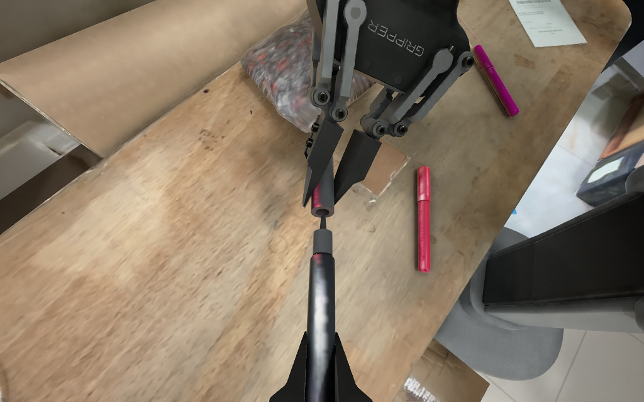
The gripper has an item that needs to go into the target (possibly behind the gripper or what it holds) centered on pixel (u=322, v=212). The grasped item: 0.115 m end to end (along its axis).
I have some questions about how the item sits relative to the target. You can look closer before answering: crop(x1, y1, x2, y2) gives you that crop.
crop(280, 200, 380, 300)
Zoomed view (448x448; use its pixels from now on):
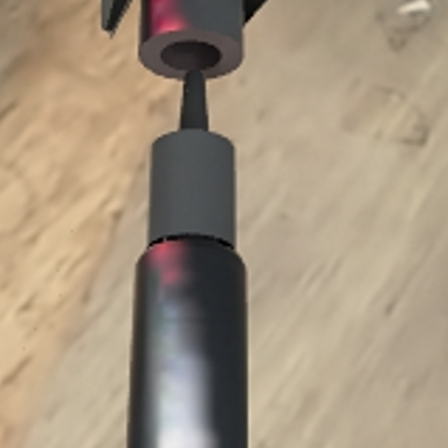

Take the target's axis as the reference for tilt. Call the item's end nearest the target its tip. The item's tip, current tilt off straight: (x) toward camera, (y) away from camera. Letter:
y

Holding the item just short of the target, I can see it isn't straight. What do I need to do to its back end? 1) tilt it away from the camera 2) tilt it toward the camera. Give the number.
1

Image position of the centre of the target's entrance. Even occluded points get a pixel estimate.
(191, 56)

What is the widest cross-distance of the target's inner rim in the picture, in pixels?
63 px

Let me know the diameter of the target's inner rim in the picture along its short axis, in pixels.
31 px

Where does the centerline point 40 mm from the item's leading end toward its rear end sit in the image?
(188, 347)

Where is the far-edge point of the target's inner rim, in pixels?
(191, 71)

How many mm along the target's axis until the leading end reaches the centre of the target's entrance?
3 mm

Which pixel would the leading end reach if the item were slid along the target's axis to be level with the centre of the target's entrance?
(194, 55)

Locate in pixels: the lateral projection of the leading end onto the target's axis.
(190, 74)
